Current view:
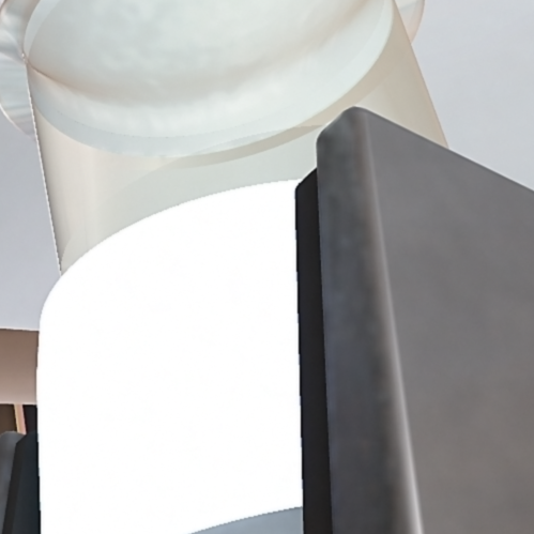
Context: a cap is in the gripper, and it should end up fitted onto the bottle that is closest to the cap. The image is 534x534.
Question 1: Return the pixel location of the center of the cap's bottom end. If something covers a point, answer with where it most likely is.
[283, 316]
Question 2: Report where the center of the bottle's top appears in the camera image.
[264, 241]
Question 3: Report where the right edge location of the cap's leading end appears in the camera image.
[522, 272]
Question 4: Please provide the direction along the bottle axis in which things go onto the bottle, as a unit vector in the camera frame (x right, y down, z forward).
[-0.23, -0.82, 0.52]
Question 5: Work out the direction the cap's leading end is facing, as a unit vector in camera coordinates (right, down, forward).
[-0.13, -0.79, 0.60]
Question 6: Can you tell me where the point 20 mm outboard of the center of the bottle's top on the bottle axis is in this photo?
[329, 485]
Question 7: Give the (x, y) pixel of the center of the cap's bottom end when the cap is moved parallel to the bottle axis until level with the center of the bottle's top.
[263, 241]
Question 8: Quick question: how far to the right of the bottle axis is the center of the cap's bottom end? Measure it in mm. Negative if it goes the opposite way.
-0.1
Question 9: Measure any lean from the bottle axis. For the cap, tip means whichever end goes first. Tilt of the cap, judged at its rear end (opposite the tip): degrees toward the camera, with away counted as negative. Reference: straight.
6°
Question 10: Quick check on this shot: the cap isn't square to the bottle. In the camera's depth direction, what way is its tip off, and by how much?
Away from the camera, 6°
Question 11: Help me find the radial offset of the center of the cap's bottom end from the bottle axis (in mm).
0.1
